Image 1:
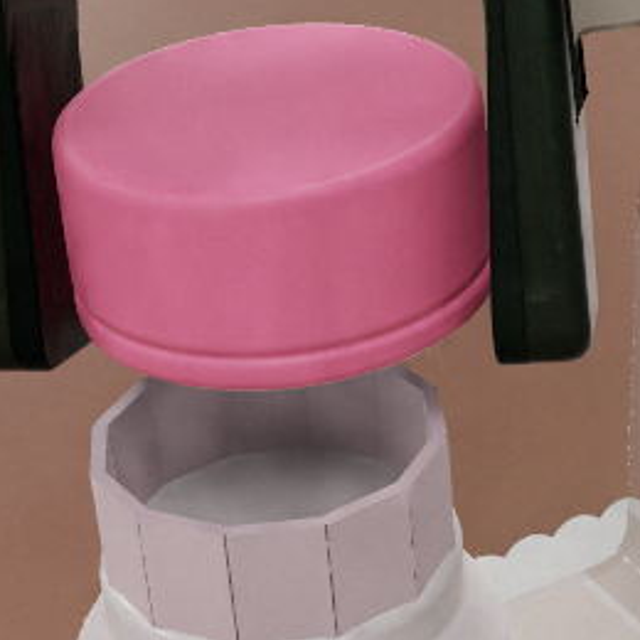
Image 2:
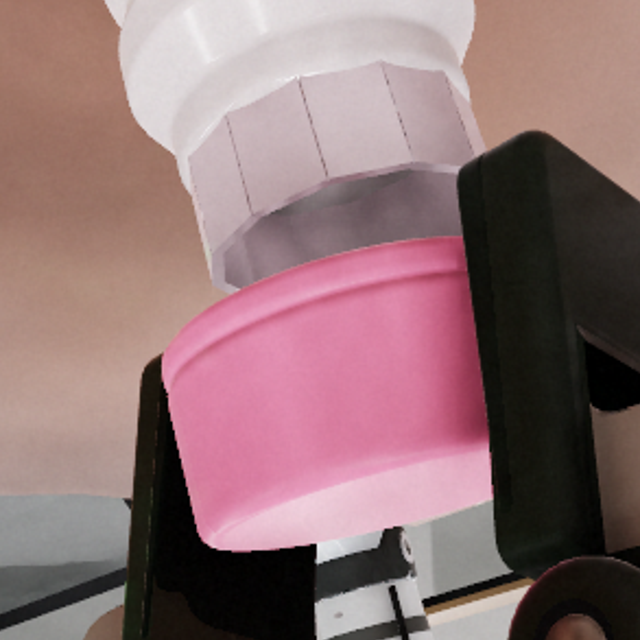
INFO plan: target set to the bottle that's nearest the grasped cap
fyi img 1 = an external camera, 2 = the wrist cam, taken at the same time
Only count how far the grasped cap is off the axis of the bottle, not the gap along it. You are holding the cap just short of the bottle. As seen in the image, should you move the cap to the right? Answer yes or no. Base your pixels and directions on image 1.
No
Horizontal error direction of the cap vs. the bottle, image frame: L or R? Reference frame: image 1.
R
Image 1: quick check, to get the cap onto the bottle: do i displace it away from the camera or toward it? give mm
toward the camera, 7 mm
